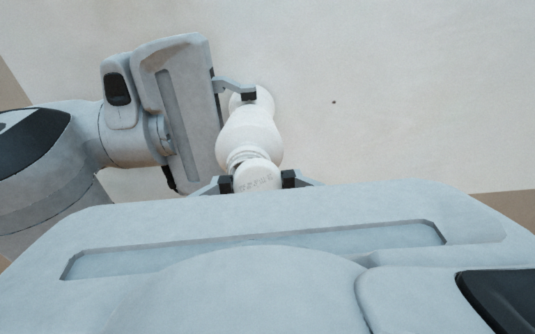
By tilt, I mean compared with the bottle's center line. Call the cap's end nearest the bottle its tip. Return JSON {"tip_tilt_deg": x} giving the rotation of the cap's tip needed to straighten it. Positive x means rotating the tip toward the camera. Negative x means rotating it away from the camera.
{"tip_tilt_deg": 11}
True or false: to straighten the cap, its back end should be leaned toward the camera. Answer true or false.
false
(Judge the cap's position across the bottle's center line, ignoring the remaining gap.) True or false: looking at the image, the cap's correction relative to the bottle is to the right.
False
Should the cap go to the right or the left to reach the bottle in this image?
The left
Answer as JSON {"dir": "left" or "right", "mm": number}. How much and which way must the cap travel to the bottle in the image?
{"dir": "left", "mm": 7.6}
